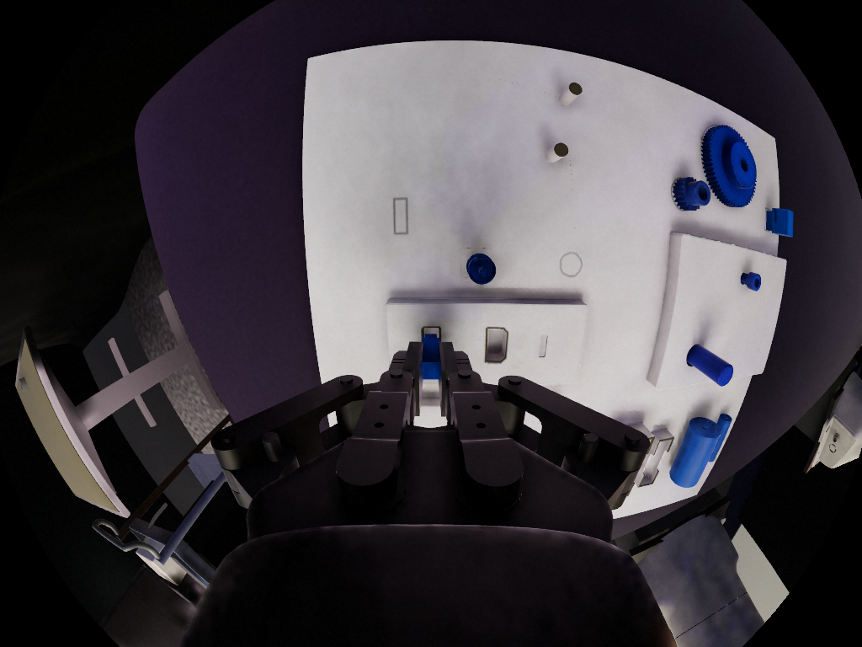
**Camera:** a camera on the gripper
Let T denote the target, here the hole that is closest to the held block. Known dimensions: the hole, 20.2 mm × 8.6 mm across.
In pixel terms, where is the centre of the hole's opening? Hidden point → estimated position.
(431, 345)

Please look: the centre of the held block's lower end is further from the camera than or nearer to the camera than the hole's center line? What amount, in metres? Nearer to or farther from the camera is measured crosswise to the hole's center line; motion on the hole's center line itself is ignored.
0.0005 m further

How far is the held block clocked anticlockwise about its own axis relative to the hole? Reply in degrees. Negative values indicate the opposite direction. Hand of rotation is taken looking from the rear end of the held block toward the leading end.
1

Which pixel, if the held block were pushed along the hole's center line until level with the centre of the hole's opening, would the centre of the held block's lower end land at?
(431, 345)

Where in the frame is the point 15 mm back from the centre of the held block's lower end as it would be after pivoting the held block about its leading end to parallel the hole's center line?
(429, 359)

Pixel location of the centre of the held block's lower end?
(431, 348)

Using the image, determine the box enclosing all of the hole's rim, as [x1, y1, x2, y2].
[423, 328, 439, 361]

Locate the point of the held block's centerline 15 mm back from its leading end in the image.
(431, 360)

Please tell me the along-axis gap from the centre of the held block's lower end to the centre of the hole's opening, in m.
0.0039

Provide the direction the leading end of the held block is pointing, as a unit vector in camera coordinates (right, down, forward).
[-0.01, -0.34, 0.94]

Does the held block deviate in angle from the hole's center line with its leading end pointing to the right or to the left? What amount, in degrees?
4 deg left

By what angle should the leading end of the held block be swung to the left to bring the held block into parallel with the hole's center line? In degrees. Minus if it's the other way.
-4

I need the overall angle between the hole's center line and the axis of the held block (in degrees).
4
